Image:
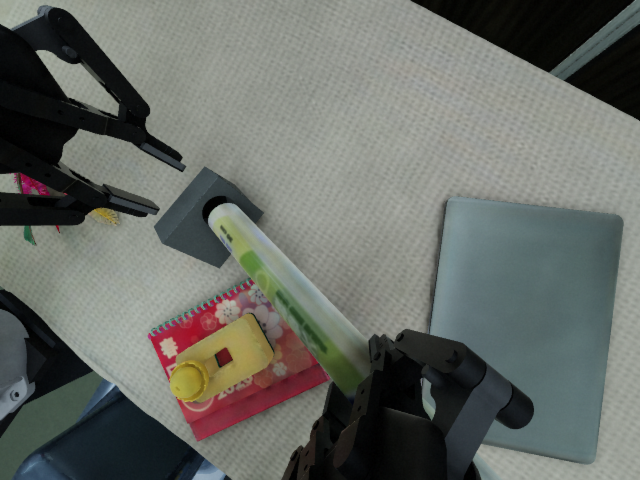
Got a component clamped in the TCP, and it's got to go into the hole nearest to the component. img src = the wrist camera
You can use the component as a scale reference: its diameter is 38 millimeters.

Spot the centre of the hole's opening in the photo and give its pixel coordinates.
(220, 212)
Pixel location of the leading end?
(224, 216)
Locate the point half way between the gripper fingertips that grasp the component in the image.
(362, 371)
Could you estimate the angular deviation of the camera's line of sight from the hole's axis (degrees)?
29°
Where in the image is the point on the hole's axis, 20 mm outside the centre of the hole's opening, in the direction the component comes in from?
(227, 218)
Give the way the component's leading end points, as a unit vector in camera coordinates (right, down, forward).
[-0.67, -0.59, 0.46]
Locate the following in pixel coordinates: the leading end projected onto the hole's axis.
(221, 213)
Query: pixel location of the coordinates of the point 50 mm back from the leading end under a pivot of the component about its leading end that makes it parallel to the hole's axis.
(243, 234)
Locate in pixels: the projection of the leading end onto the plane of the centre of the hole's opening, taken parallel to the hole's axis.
(222, 215)
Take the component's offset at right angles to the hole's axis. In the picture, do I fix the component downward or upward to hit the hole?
Fix it upward in the picture.
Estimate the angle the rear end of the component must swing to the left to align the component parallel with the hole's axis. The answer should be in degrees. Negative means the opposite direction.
3
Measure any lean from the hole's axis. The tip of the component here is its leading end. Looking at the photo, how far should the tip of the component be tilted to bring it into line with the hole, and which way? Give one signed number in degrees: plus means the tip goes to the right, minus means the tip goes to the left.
3°
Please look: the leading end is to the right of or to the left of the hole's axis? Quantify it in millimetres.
right, 1.6 mm
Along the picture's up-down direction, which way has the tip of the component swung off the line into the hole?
Upward
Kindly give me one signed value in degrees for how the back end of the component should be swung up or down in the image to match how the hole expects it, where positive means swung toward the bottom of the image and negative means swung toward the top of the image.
-13°
